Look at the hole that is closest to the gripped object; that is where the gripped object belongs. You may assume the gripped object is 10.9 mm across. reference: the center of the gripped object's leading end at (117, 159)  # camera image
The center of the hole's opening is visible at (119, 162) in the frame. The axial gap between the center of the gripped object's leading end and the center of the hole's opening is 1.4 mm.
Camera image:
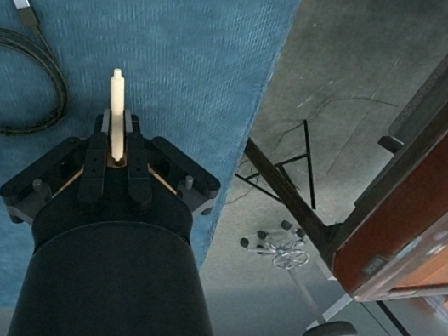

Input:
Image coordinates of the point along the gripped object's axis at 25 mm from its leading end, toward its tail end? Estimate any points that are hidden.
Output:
(117, 141)

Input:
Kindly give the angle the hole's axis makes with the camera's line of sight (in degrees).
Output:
48

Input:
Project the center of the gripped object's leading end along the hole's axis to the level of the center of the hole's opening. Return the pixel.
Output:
(117, 160)

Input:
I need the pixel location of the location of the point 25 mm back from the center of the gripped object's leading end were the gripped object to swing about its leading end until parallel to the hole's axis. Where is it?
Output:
(118, 140)

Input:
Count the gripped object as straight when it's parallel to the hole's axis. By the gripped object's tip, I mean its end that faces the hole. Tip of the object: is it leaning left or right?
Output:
Right.

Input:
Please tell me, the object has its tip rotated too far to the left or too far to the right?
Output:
Too far to the right.

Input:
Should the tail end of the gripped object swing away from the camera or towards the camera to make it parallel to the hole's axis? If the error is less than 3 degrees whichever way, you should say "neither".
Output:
neither

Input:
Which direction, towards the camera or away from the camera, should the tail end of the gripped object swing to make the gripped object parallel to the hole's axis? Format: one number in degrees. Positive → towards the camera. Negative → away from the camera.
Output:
-2
